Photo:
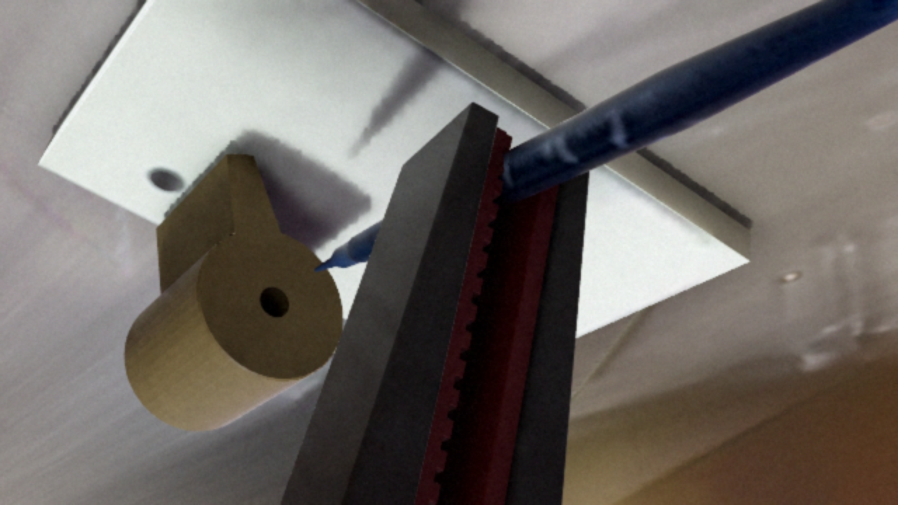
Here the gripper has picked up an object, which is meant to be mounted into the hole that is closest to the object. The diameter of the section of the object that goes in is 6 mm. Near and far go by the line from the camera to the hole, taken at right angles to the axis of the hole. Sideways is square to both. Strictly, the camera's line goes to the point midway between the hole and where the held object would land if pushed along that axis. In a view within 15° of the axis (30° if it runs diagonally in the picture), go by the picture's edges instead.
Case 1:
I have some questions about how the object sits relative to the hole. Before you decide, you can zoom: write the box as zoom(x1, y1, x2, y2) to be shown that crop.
zoom(210, 180, 410, 380)
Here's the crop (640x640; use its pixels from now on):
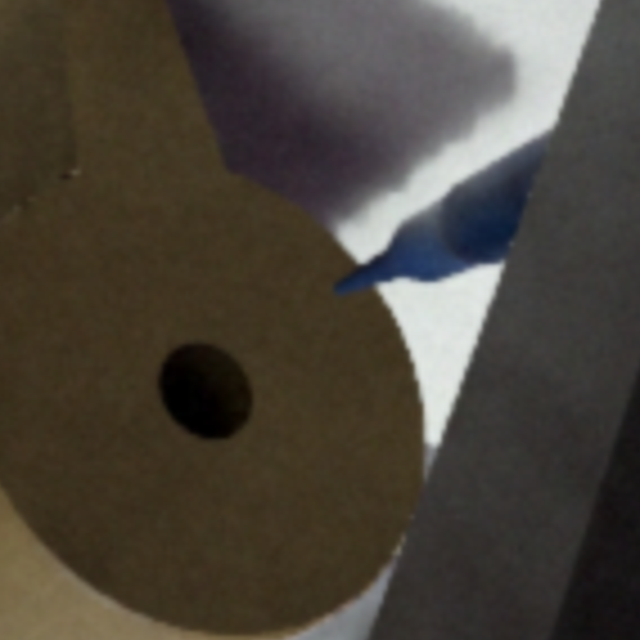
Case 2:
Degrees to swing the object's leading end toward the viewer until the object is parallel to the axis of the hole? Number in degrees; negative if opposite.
17
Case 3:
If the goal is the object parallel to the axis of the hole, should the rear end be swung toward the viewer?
No
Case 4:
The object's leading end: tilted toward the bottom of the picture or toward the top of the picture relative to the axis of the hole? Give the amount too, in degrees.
4 deg up
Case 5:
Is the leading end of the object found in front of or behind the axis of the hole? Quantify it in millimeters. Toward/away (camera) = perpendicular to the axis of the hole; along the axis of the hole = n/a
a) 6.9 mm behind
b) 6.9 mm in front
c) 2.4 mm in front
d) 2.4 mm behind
a
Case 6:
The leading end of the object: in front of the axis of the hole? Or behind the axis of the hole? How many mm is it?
6.9 mm behind
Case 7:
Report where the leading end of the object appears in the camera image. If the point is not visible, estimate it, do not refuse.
(340, 288)
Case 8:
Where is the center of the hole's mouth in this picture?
(206, 390)
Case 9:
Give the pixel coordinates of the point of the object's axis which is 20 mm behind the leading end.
(442, 239)
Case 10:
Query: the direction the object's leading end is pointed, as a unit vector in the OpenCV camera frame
[-0.46, 0.18, 0.87]
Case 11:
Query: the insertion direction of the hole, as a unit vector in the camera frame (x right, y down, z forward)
[-0.60, 0.39, 0.70]
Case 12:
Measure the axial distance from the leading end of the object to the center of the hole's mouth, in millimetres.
10.8
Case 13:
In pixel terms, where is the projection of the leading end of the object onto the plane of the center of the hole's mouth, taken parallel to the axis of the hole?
(266, 342)
